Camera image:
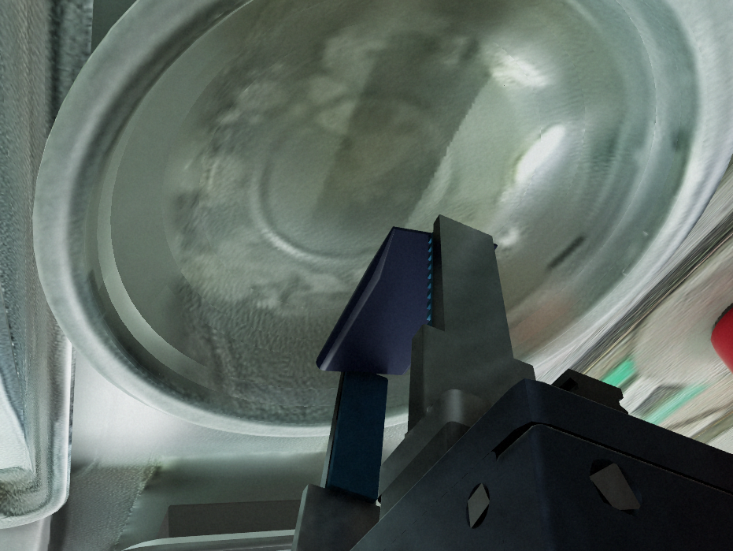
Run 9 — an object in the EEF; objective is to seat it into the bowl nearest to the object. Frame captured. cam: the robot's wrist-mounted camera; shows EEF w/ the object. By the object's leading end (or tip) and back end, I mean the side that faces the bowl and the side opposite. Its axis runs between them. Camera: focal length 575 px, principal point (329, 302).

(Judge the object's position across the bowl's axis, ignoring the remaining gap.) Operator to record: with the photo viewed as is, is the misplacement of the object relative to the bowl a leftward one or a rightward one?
Leftward
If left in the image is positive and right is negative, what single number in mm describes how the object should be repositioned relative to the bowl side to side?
-9.2 mm
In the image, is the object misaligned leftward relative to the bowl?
Yes
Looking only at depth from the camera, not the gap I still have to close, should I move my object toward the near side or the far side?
Toward the near side.
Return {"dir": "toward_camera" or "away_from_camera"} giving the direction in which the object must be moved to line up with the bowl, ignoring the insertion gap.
{"dir": "toward_camera"}
